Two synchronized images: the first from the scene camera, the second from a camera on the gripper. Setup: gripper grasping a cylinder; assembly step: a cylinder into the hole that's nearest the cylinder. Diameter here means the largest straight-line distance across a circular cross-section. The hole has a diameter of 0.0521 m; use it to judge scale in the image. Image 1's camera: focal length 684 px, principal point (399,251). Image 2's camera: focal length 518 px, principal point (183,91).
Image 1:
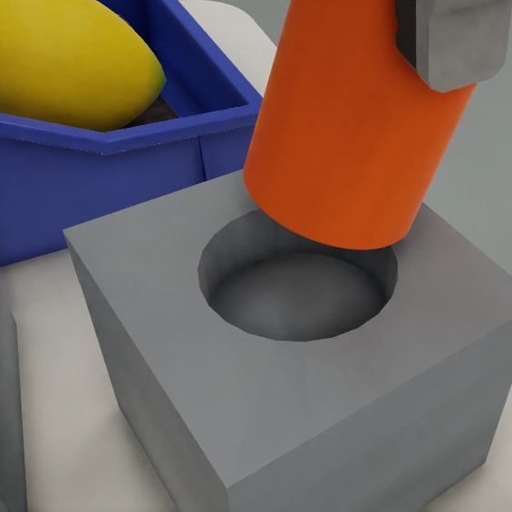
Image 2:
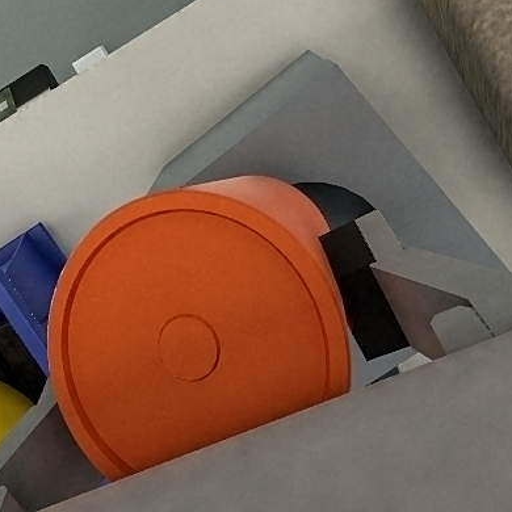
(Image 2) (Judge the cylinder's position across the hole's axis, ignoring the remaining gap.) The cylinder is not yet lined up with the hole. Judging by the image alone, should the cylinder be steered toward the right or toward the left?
Toward the right
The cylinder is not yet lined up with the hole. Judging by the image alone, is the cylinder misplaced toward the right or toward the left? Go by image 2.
Toward the left
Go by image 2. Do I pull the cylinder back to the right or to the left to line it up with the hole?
right
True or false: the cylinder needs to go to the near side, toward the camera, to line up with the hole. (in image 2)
False
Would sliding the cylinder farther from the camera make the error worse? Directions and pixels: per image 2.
No
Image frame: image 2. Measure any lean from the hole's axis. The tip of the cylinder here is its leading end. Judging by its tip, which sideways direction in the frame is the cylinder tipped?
Right
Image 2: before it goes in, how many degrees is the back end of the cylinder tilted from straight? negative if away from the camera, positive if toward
+16°
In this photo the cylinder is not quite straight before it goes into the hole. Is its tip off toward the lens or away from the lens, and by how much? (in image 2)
Away from the lens, 16°
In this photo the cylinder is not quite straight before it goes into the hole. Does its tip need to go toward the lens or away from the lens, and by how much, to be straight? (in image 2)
Toward the lens, 16°
